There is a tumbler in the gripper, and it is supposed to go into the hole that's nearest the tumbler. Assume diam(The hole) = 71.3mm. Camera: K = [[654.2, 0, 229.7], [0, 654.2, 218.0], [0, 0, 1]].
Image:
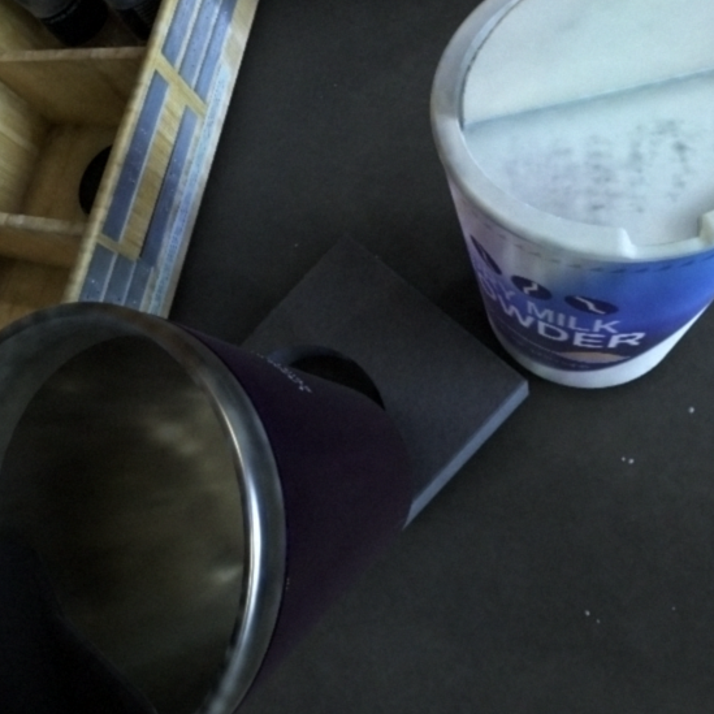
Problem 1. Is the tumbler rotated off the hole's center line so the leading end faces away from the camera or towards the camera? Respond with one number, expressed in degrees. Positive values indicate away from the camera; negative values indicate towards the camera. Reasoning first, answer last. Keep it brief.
Leading end at (326, 472)
50 mm back along its center line: (277, 482)
If it were straight, that would be at (284, 466)
The difference has a component of 3.7 px away from the camera
At about 2.96 px/mm, that's 3.7 / 2.96 = 1.2 mm
Its tail end leans asin(1.2 / 50) = 1° that way, so its leading end points towards the camera
Answer: -1

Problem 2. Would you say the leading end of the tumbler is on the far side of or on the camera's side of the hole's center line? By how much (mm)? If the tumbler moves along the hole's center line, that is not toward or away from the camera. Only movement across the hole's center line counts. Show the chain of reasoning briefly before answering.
Leading end at (326, 472), hole at (303, 427)
Gap along the axis ≈ 15.7 mm
Pushed straight in, it lands at (337, 474)
Its miss has a component of 41.5 px towards the camera
Scale that way ≈ 2.34 px/mm
Offset = 41.5 / 2.34 = 17.7 mm
Answer: Camera's side, 17.7 mm

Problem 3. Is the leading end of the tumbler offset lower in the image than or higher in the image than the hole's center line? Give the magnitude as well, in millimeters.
Lower, 14.8 mm

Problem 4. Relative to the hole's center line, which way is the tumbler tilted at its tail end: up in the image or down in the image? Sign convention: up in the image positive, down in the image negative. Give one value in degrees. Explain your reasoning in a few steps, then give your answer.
Leading end at (326, 472)
50 mm back along its center line: (277, 482)
If it were straight, that would be at (284, 466)
The difference has a component of 17.9 px down in the image
At about 3.28 px/mm, that's 17.9 / 3.28 = 5.5 mm
Its tail end leans asin(5.5 / 50) = 6° that way, so its leading end points up in the image
Answer: -6

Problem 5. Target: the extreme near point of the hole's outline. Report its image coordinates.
(386, 447)

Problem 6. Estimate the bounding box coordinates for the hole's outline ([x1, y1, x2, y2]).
[227, 344, 387, 519]

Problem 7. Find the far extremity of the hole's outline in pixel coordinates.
(230, 410)

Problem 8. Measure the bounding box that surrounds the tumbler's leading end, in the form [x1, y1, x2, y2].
[249, 384, 414, 568]

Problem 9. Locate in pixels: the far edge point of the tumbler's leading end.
(250, 451)

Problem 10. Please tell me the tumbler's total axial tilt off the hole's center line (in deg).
6°

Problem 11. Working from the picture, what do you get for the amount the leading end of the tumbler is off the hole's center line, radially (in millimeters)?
23.1 mm
